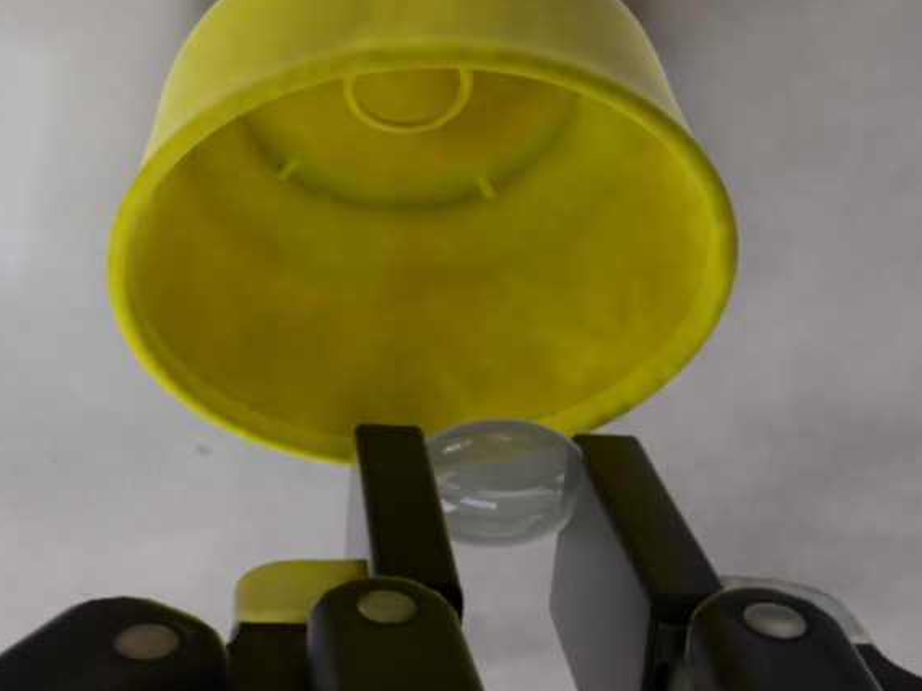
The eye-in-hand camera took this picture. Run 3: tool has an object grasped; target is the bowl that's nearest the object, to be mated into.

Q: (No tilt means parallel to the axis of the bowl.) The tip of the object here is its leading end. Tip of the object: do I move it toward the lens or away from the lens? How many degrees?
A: Away from the lens, 3°
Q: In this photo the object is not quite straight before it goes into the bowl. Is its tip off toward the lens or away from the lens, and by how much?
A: Toward the lens, 3°
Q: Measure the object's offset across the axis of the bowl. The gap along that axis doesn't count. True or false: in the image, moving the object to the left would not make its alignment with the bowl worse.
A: True
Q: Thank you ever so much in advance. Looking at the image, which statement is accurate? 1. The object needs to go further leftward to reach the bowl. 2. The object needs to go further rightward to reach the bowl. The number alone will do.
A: 1
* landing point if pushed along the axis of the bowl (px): (490, 426)
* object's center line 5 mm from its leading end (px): (496, 499)
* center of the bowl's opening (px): (419, 294)
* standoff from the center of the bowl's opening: 4.1 mm
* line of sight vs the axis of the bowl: 49°
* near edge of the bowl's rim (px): (398, 72)
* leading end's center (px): (493, 458)
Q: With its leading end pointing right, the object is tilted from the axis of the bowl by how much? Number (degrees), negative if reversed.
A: 1
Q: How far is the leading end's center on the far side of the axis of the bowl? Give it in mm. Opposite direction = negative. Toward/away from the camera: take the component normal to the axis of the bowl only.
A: 21.9
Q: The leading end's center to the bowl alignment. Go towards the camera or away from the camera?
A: towards
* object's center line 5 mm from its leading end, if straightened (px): (496, 498)
